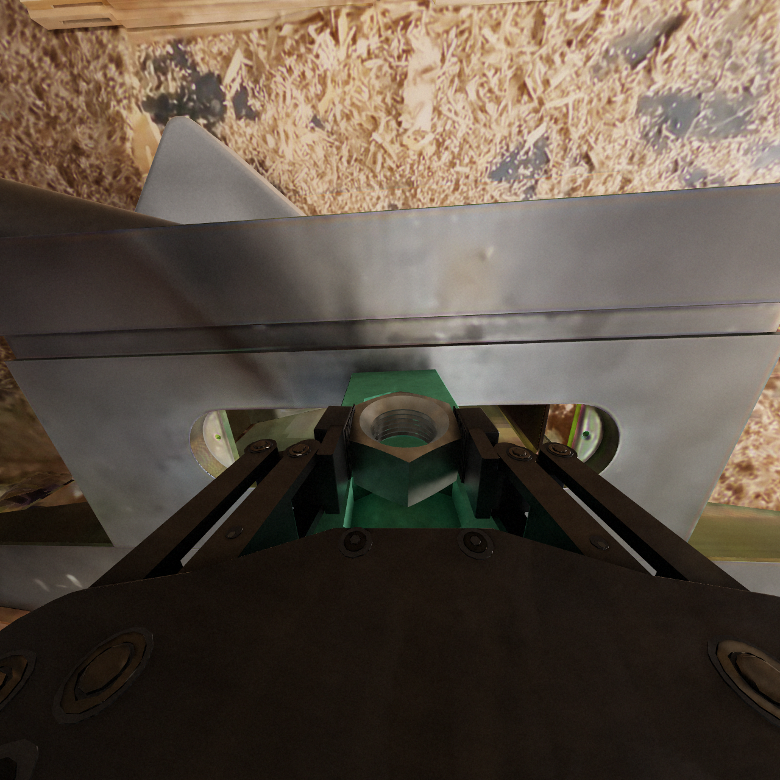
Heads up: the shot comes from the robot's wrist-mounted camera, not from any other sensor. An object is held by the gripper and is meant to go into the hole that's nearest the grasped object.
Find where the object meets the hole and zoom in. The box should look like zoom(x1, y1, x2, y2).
zoom(310, 370, 570, 630)
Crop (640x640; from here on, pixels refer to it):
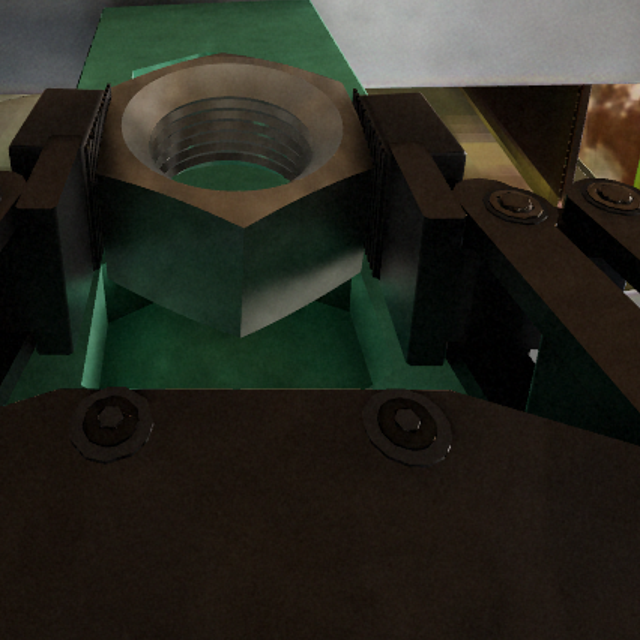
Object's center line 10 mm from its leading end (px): (230, 172)

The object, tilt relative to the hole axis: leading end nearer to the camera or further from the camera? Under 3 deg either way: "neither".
Further

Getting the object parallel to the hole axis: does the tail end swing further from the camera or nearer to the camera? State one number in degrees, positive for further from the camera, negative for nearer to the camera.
6.9
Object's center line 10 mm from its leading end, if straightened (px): (228, 167)
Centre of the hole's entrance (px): (232, 311)

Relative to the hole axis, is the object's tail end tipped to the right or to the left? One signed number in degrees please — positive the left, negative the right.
-1.8

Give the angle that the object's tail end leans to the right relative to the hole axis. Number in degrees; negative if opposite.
1.8

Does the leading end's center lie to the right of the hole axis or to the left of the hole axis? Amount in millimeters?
0 mm
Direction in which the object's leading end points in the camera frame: [0.01, 0.88, 0.48]
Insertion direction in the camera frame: [0.04, 0.93, 0.37]
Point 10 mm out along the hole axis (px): (231, 251)

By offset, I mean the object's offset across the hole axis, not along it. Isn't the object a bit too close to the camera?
No

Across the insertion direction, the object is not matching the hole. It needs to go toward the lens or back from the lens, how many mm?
Toward the lens, 9 mm.
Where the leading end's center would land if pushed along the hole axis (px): (230, 267)
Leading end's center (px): (229, 227)
